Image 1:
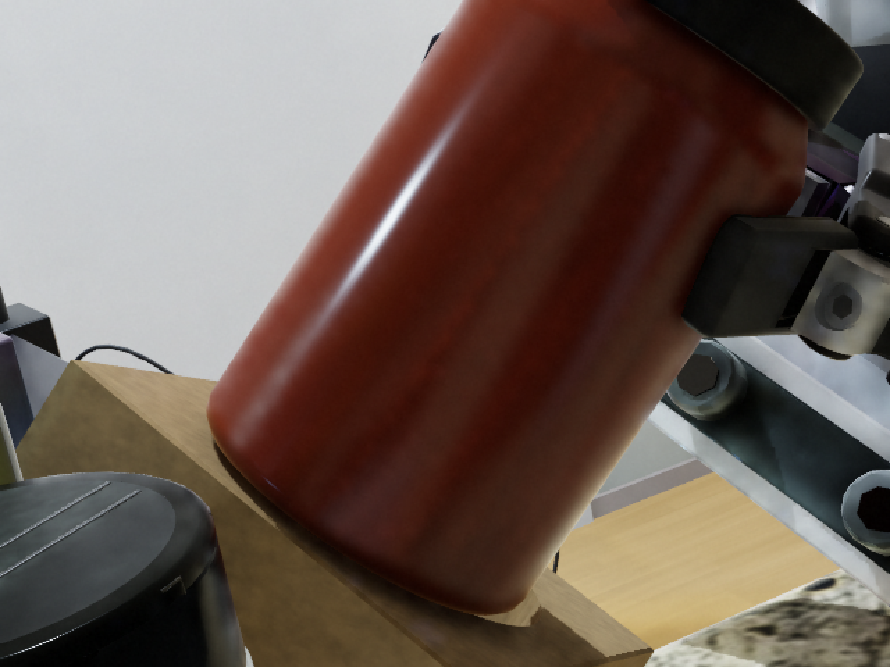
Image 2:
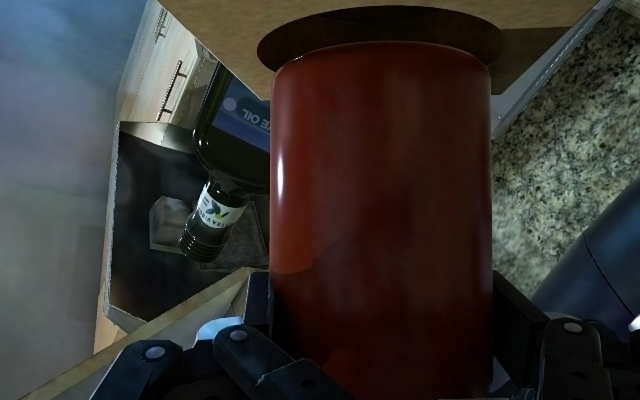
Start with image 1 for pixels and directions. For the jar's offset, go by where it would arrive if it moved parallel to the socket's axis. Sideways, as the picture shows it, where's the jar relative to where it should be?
Too far left
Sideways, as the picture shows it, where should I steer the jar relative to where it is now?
Further right
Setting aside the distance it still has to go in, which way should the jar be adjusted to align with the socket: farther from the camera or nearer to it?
Farther
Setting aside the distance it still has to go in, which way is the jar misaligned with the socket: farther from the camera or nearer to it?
Nearer
